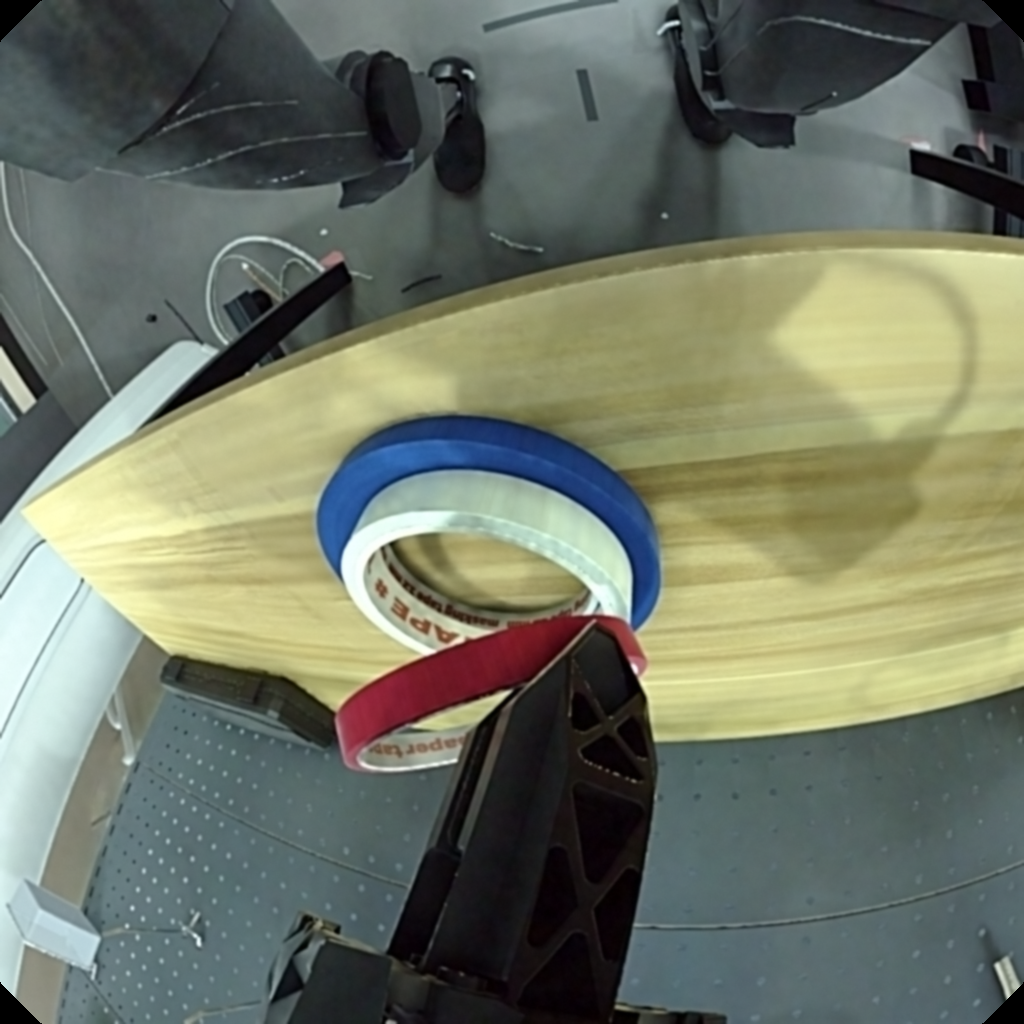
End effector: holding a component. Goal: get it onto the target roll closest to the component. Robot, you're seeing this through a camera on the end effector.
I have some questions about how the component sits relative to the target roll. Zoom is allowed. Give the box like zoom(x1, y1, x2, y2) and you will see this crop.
zoom(220, 300, 820, 900)
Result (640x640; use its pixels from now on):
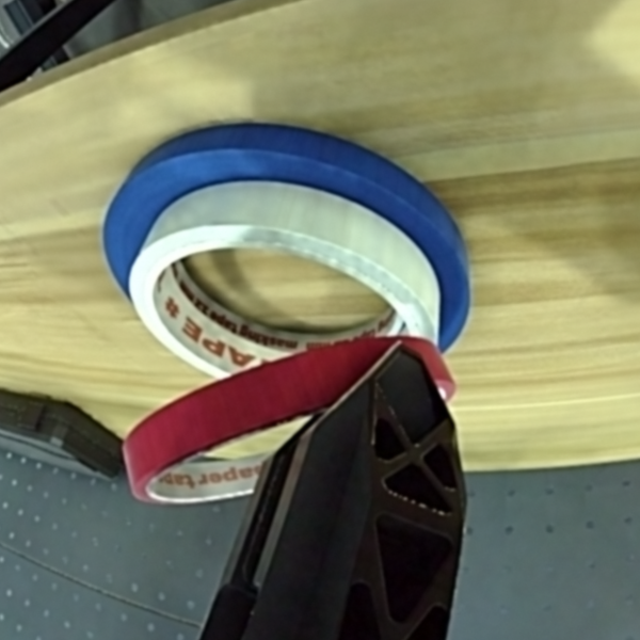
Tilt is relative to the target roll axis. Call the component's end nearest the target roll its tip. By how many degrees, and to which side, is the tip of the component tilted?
30.2° to the left
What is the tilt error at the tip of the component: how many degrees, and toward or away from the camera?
3.0° toward the camera
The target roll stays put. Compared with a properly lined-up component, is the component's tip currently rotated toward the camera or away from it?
The tip is rotated 3.0° toward the camera.
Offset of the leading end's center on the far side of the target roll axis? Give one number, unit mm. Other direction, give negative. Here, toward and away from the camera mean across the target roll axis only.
-1.1
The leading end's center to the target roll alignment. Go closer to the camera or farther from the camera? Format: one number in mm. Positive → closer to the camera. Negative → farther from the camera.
-1.1
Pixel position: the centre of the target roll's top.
(280, 338)
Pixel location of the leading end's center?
(286, 416)
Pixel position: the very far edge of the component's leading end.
(271, 453)
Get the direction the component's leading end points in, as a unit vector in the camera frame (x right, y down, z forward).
[-0.33, -0.76, 0.56]
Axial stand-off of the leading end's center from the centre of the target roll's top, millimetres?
23.2 mm
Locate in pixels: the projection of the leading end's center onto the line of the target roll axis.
(262, 411)
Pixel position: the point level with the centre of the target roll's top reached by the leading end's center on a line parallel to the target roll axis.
(302, 341)
